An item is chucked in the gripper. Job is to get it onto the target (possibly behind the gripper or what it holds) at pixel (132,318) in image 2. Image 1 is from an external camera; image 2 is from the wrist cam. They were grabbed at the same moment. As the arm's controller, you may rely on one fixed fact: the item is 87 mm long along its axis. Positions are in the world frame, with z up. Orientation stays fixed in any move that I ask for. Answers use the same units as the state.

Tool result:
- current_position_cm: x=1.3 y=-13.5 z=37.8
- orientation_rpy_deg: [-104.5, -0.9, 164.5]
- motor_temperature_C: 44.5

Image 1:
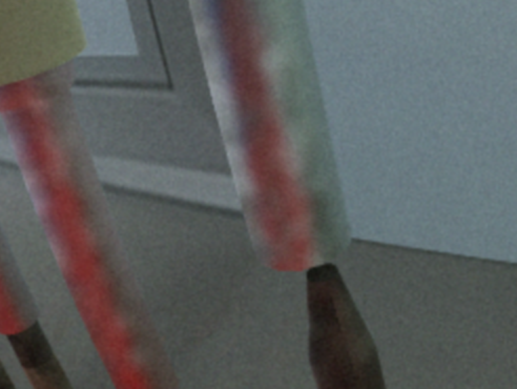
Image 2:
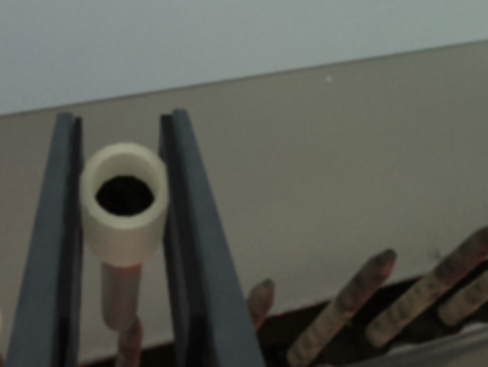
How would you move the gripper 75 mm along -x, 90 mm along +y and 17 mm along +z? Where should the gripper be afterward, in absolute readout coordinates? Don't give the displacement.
x=-6.2 y=-4.5 z=39.5
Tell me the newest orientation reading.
[-104.5, -0.9, 164.5]
